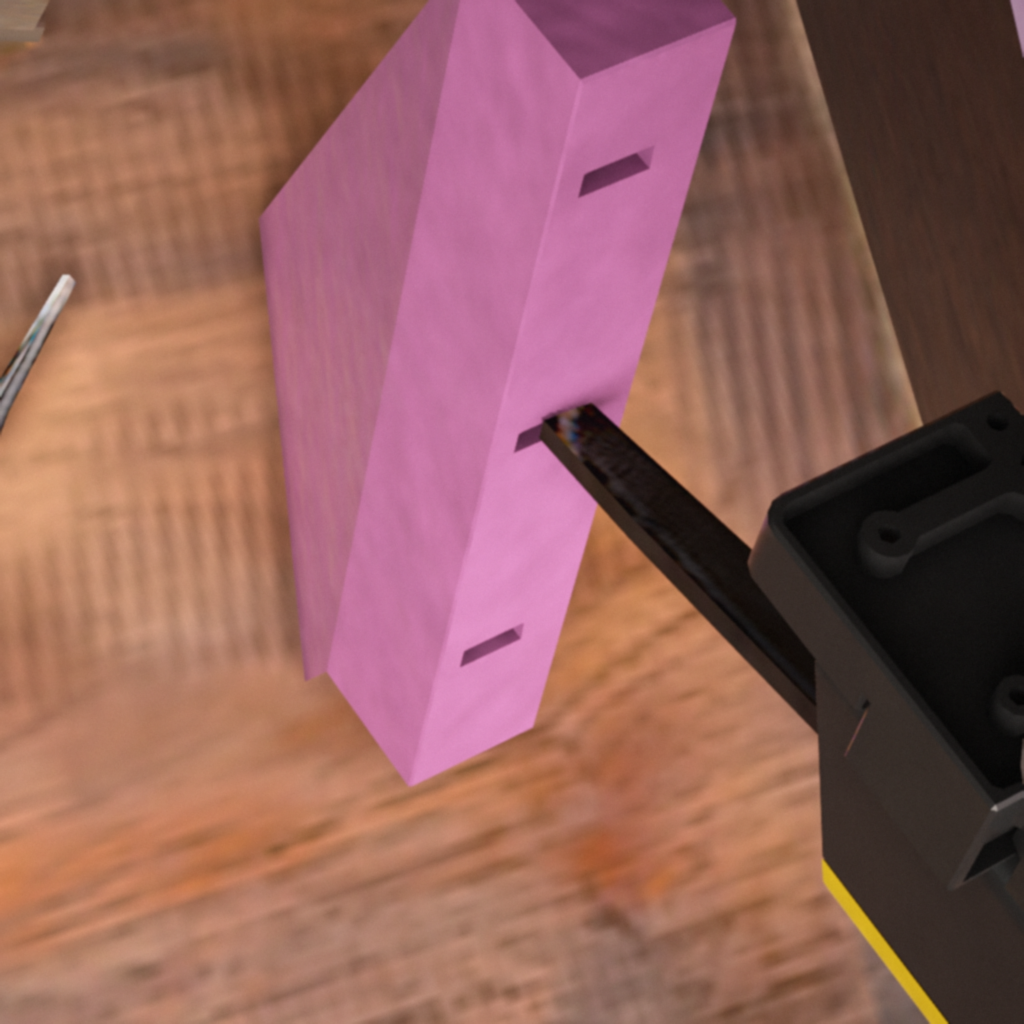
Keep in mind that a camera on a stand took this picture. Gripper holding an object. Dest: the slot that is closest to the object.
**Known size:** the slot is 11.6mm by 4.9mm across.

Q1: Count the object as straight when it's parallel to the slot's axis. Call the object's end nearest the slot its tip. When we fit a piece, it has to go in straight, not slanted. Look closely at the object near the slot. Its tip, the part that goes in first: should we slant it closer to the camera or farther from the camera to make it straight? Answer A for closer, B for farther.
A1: A
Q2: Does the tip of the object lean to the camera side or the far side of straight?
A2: It leans to the far side, by 5.5°.
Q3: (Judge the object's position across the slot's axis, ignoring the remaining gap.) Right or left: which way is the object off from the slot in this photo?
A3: It's off to the right.
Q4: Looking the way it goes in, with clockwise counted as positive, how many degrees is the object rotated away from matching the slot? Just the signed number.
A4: +7.9
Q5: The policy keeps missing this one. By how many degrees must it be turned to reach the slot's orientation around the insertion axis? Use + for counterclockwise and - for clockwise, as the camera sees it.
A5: 7.9°
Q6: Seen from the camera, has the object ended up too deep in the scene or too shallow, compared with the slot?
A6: Too shallow
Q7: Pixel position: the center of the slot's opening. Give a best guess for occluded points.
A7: (549, 428)
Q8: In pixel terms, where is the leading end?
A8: (565, 420)
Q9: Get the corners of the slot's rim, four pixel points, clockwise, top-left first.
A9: (518, 433), (585, 403), (579, 424), (513, 453)
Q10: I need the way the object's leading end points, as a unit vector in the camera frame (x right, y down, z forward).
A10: [-0.60, -0.62, 0.51]
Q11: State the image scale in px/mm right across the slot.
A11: 7.0
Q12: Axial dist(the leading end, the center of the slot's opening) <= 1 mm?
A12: yes
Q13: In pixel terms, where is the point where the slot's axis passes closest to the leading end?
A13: (552, 432)
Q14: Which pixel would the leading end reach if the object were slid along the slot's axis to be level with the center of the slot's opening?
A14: (562, 416)
